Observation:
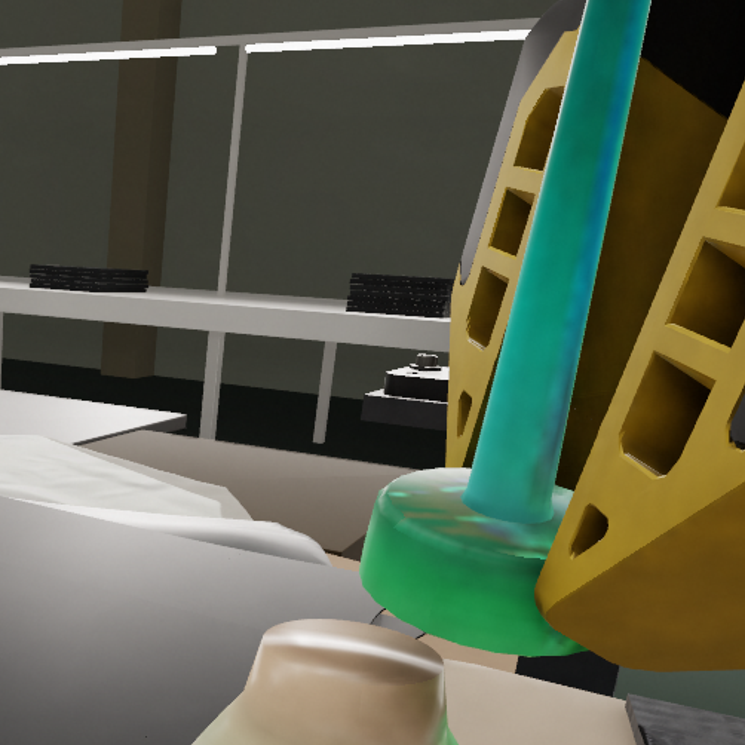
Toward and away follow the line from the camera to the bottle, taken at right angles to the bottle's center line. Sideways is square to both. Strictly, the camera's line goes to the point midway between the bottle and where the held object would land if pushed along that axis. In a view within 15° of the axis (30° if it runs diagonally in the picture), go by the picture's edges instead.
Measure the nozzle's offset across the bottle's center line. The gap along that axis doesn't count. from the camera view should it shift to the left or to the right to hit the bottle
to the left

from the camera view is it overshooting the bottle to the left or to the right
to the right

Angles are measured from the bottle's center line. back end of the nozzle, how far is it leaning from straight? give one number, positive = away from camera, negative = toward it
-9°

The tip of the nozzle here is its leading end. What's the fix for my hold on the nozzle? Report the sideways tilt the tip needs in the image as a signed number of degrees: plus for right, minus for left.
3°
